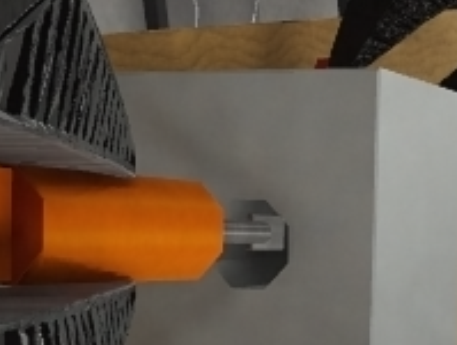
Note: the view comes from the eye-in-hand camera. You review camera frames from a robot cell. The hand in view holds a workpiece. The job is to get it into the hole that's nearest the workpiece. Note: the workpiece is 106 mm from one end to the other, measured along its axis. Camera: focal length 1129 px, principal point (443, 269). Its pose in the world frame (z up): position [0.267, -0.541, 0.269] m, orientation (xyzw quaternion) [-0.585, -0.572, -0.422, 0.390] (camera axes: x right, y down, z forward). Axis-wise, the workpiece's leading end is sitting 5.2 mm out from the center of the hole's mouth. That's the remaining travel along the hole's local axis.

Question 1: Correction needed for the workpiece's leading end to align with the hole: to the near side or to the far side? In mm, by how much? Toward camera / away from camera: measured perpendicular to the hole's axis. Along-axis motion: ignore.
11.7 mm to the far side

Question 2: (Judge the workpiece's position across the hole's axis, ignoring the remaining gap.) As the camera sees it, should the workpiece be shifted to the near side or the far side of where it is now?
the far side

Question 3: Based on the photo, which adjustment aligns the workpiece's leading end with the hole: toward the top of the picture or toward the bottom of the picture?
down

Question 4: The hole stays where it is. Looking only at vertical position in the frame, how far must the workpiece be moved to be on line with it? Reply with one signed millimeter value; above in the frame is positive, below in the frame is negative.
-2.2 mm

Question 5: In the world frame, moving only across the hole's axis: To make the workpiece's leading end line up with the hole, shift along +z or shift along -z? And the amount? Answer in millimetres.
11.6 mm -z

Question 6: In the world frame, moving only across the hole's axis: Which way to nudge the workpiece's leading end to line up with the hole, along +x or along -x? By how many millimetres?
2.8 mm +x

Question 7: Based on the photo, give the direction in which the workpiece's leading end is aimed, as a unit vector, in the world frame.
[0.03, 1.00, 0.07]

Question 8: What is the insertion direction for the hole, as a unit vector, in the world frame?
[0.00, 1.00, 0.00]

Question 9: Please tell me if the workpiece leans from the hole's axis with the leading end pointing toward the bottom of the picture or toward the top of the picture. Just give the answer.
down

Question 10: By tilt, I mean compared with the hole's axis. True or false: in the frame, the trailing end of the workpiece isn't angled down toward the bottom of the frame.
True

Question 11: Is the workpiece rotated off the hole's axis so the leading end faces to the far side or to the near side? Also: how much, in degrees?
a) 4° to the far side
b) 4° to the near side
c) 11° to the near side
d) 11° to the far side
b

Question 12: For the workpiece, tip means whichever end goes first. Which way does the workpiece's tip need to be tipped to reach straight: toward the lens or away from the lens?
Away from the lens, by 4°.

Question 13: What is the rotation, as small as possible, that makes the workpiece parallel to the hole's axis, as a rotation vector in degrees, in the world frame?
[-4, 0, 2]
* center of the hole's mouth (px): (248, 243)
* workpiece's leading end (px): (281, 233)
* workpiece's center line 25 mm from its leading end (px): (216, 231)
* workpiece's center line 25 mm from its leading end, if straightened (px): (224, 234)
